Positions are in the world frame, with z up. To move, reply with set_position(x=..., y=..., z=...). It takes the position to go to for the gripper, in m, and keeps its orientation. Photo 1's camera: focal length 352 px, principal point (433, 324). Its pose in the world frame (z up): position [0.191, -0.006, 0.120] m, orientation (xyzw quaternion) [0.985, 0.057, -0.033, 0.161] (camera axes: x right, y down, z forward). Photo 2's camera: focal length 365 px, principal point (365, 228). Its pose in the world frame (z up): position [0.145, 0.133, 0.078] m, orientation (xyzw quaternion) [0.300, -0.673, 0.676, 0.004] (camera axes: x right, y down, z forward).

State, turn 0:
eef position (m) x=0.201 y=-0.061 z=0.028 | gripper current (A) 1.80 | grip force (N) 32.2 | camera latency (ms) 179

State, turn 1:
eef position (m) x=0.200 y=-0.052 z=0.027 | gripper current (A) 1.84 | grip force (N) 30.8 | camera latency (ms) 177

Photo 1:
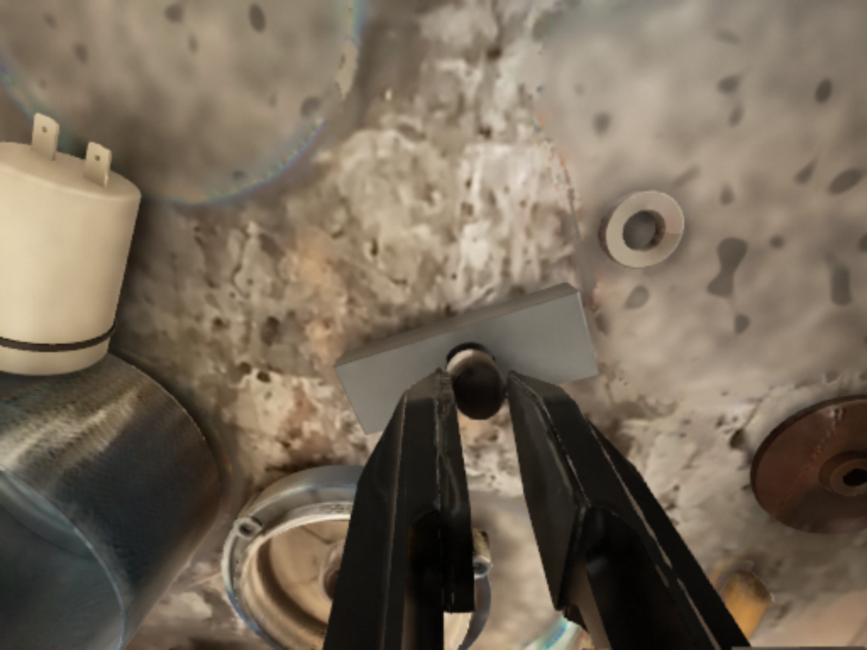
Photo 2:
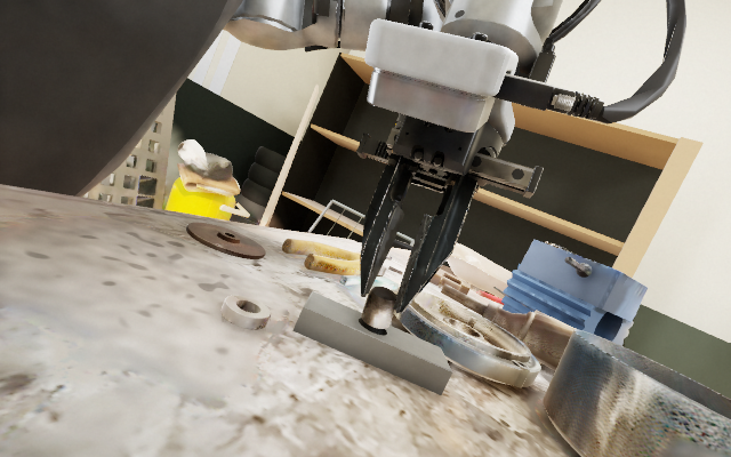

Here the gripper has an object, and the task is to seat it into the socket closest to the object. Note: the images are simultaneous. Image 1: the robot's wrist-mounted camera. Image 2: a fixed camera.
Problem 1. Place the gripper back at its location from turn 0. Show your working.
Now at x=0.200 y=-0.052 z=0.027
Move by x=0.001 y=-0.009 z=0.001
x: 0.200 + 0.001 = 0.201
y: -0.052 - 0.009 = -0.061
z: 0.027 + 0.001 = 0.028
Answer: set_position(x=0.201, y=-0.061, z=0.028)

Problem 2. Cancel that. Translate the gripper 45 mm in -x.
set_position(x=0.155, y=-0.052, z=0.027)
